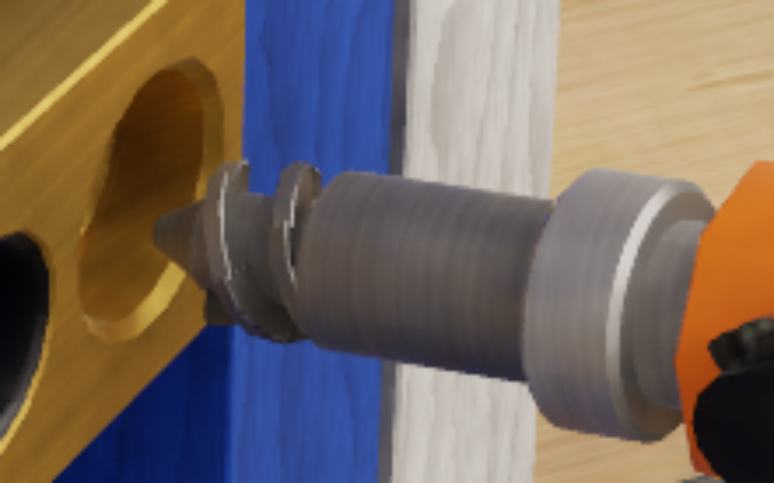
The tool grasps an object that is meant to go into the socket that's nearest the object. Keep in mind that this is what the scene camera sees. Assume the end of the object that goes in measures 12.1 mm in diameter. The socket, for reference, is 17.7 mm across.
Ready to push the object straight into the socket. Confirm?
No. Tilt the object's rear end 7 degrees toward the bottom of the picture and 7 degrees further from the camera, pivoting on its leading end. Then slide it straight in.
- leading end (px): (158, 231)
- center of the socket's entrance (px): (147, 199)
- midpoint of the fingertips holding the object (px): (764, 362)
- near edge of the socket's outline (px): (93, 182)
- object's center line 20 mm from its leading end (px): (423, 273)
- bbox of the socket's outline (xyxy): [80, 69, 211, 328]
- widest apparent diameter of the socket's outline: 269 px
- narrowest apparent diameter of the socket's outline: 110 px
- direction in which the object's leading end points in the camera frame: [-0.92, -0.13, 0.38]
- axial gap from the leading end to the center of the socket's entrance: 2 mm
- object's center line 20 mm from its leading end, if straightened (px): (428, 314)
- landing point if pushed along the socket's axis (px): (137, 225)
